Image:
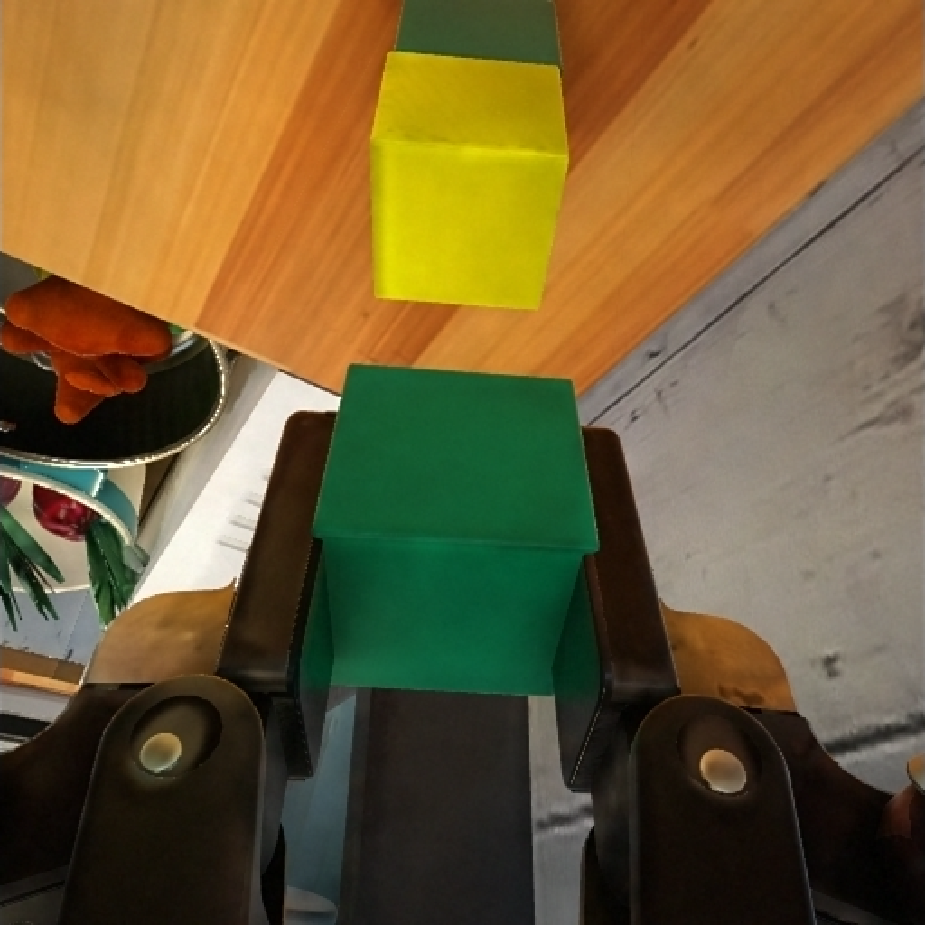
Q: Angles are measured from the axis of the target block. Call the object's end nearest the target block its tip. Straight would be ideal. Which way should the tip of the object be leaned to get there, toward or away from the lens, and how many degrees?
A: Toward the lens, 9°
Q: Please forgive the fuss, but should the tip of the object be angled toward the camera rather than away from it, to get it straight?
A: Yes
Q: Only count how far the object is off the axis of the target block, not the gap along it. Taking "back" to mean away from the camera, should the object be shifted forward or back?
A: forward
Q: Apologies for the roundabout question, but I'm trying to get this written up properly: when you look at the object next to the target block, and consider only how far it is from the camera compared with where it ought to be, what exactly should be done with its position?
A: Move it closer to the camera
